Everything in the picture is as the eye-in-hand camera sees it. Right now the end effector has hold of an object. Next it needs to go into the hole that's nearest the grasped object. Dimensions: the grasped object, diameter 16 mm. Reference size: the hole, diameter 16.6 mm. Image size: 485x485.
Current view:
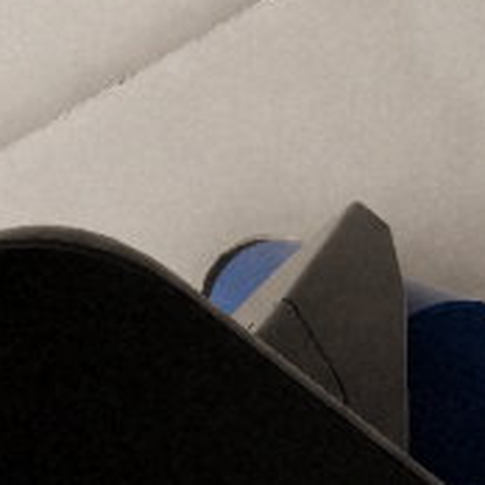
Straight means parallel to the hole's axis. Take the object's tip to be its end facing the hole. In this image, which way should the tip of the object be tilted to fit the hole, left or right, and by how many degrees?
Right, 13 degrees
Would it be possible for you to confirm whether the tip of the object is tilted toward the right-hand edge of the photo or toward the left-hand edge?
It is tilted toward the left-hand edge.
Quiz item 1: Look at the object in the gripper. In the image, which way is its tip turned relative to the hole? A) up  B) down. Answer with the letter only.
A
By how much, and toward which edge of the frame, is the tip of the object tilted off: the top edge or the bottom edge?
7° toward the top edge
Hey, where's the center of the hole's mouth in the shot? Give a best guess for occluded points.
[273, 308]
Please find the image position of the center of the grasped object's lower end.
[277, 312]
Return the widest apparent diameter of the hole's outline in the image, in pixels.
148
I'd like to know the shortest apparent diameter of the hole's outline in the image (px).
146
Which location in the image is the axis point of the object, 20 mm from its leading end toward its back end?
[336, 342]
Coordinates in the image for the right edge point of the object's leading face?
[347, 309]
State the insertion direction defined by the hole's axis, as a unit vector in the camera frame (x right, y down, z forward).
[0.02, 0.04, 1.00]
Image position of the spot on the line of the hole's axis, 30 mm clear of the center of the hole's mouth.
[289, 313]
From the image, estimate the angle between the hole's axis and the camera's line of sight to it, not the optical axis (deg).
3
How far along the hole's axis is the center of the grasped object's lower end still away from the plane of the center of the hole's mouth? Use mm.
Unclear when looking along the axis: probably 0 to 17 mm. A side view would settle it.
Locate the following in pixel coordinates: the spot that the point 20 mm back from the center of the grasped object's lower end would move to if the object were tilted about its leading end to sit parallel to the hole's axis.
[288, 316]
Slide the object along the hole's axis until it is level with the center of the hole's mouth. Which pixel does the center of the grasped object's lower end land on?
[274, 311]
